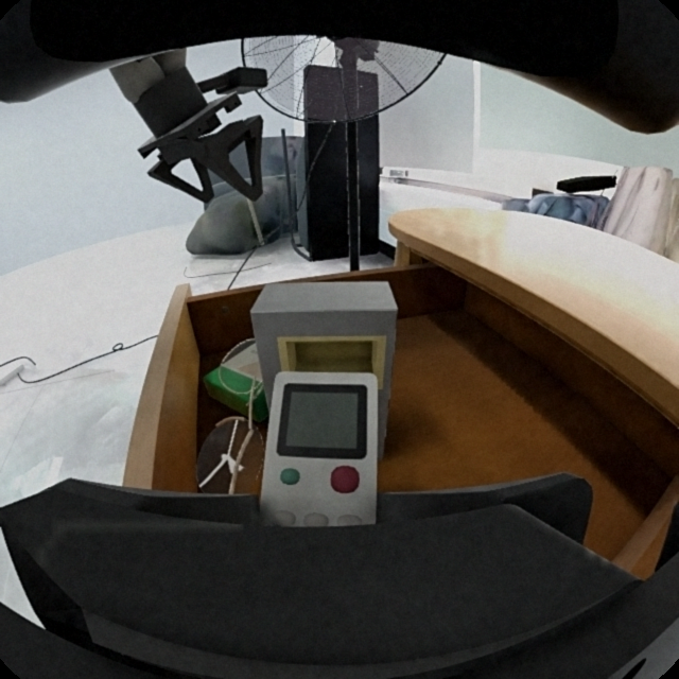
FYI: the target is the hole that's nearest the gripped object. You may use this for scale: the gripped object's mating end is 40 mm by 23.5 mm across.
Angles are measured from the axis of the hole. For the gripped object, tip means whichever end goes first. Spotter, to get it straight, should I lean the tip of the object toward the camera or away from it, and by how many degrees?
Away from the camera, 27°
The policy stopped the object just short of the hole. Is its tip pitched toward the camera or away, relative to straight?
Its tip is pitched toward the camera.
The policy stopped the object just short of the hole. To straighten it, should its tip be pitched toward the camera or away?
Its tip should be pitched away from the camera.
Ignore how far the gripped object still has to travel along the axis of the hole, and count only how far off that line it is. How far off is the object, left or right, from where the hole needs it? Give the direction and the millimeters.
1.3 mm left
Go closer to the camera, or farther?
Farther.
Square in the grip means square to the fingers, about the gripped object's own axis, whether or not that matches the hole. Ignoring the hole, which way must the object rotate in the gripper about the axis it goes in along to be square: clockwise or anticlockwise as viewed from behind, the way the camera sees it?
clockwise
